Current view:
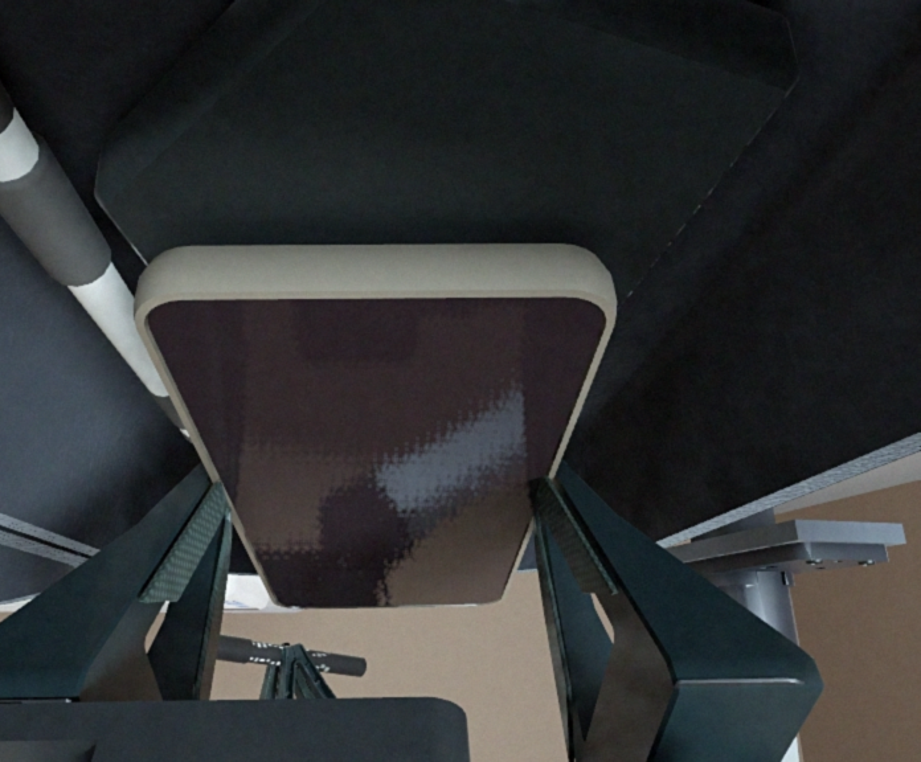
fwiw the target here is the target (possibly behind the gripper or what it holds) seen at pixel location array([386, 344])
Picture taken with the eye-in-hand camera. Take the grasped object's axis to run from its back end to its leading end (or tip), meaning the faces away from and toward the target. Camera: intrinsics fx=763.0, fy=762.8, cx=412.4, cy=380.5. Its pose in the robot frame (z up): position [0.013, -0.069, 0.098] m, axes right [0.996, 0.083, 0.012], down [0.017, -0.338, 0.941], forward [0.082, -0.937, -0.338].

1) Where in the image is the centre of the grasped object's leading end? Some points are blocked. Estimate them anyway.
(385, 471)

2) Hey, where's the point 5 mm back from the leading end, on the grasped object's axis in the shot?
(385, 491)

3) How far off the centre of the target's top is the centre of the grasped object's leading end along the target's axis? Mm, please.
21.2 mm

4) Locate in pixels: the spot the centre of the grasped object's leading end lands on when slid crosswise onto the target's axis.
(386, 441)

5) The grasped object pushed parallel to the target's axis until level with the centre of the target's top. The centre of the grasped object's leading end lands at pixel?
(385, 386)

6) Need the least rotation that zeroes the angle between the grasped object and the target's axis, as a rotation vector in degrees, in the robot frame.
[12, 1, 0]

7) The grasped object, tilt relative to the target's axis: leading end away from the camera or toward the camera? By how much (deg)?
12 degrees away

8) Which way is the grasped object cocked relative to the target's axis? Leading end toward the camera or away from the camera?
Away

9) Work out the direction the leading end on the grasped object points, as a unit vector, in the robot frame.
[0.01, -0.21, -0.98]

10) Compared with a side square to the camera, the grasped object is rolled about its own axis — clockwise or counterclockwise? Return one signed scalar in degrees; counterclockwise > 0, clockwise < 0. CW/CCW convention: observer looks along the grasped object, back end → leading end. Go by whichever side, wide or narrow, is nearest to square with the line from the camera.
1

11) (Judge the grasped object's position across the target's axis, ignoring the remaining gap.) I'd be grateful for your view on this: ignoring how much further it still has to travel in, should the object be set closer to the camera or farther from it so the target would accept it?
closer

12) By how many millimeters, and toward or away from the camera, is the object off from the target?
27.0 mm away from the camera.

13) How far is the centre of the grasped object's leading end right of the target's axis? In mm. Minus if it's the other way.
-0.4

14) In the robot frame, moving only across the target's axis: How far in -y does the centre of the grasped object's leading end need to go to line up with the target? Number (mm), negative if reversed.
-27.0

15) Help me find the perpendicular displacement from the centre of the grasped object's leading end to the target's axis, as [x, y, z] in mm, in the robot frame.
[-1.0, 27.0, 0.0]

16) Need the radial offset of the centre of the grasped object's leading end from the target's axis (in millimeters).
27.0
